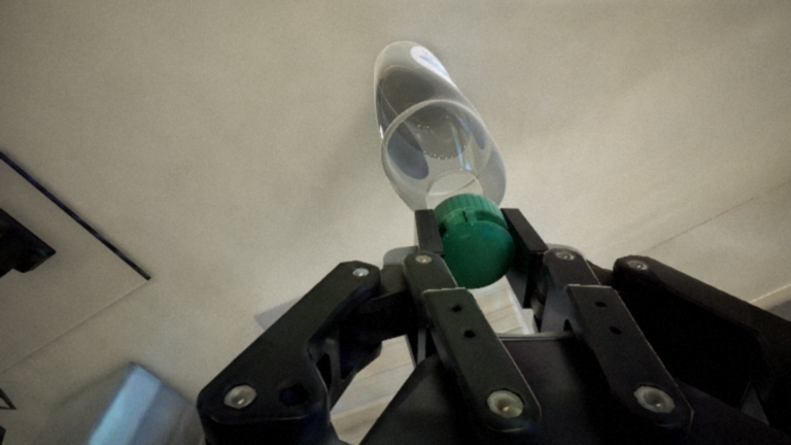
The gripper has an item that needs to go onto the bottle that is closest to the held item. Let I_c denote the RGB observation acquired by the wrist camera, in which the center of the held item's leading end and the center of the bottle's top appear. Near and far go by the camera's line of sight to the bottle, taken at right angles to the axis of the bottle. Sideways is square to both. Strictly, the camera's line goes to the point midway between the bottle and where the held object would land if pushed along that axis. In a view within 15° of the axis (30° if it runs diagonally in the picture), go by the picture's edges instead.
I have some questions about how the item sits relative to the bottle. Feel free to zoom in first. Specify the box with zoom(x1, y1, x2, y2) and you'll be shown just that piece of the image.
zoom(400, 140, 530, 270)
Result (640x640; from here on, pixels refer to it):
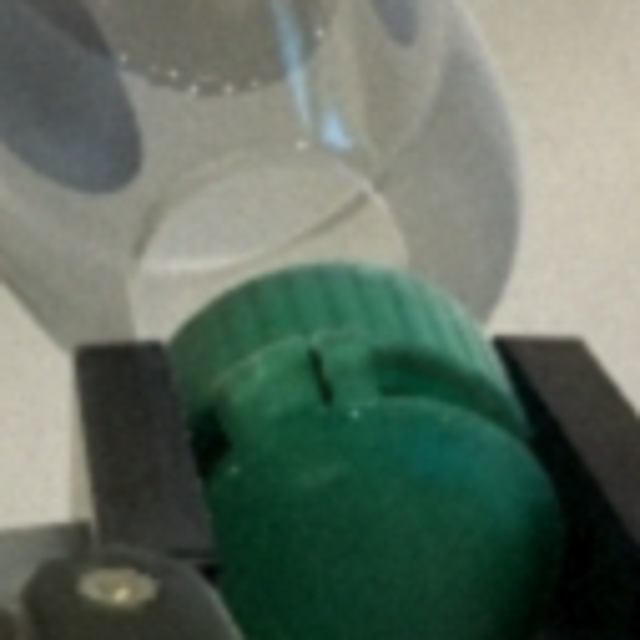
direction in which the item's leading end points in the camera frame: [-0.04, -0.51, 0.86]
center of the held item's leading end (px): (318, 428)
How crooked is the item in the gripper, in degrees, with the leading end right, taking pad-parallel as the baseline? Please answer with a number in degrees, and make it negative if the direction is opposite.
0
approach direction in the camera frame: [-0.03, -0.50, 0.87]
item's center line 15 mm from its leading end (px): (353, 536)
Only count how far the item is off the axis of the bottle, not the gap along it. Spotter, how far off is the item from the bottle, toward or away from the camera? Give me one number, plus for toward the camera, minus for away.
-5 mm
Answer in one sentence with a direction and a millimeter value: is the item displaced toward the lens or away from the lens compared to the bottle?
It is displaced 5 mm away from the lens.
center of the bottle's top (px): (263, 272)
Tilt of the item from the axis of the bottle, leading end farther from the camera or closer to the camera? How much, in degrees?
1° closer
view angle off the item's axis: 33°
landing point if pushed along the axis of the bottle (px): (282, 321)
